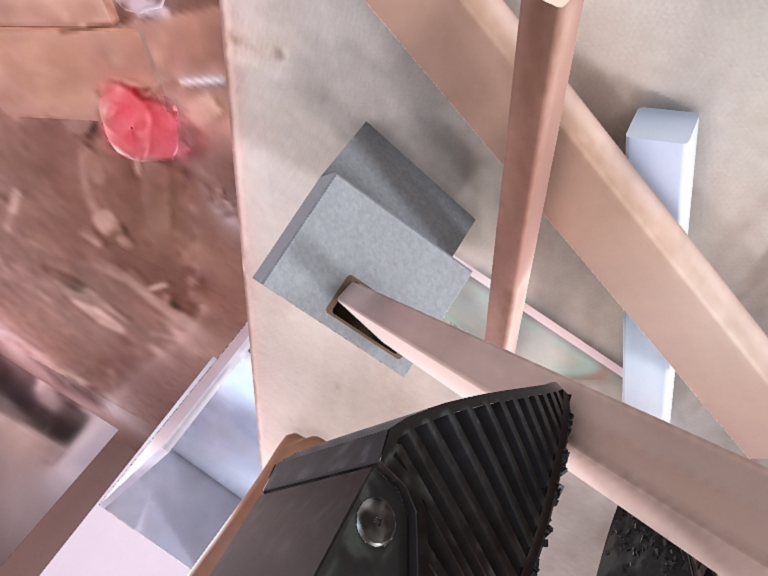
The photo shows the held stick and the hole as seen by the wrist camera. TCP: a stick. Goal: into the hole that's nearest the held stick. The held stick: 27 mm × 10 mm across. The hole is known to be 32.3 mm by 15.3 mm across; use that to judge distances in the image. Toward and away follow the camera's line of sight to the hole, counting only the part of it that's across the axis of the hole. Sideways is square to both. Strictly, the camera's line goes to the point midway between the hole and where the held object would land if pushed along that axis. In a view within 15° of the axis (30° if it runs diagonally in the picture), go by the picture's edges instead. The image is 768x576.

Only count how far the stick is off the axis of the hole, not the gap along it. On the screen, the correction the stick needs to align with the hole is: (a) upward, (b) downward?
(b) downward
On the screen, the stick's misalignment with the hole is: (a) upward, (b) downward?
(a) upward
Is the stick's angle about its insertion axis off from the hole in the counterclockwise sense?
No.
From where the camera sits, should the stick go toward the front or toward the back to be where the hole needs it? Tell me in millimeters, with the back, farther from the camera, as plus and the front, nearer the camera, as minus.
+3.3 mm
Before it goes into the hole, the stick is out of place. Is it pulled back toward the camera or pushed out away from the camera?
Pulled back
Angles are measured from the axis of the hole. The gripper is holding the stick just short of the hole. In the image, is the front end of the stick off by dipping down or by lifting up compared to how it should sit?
up
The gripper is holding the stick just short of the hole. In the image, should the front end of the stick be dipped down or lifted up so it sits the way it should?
down
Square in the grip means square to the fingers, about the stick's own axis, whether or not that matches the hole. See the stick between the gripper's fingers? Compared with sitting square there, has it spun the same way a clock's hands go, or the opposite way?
It has spun the opposite way to a clock's hands, by 2°.
